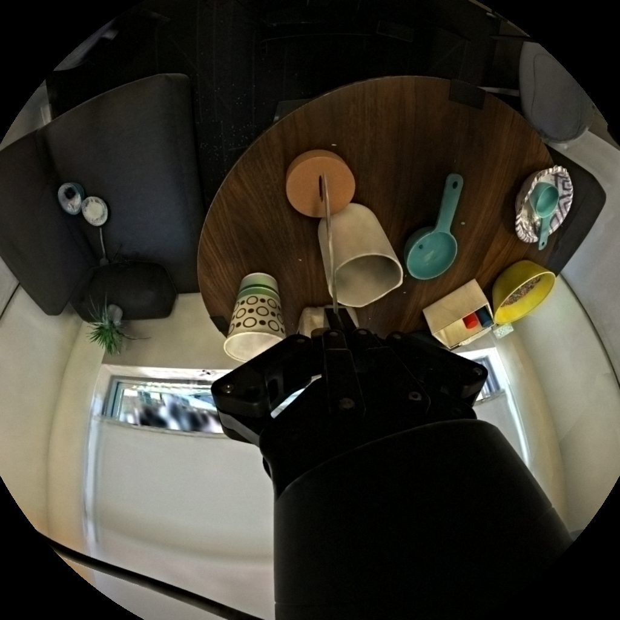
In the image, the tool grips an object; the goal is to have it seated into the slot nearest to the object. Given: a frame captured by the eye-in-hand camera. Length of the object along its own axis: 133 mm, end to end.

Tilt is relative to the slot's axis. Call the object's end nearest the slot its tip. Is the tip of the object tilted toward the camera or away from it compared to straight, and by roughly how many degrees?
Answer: Toward the camera, 23°
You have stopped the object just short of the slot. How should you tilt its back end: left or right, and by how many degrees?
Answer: Right, 9°
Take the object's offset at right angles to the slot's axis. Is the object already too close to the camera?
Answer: Yes
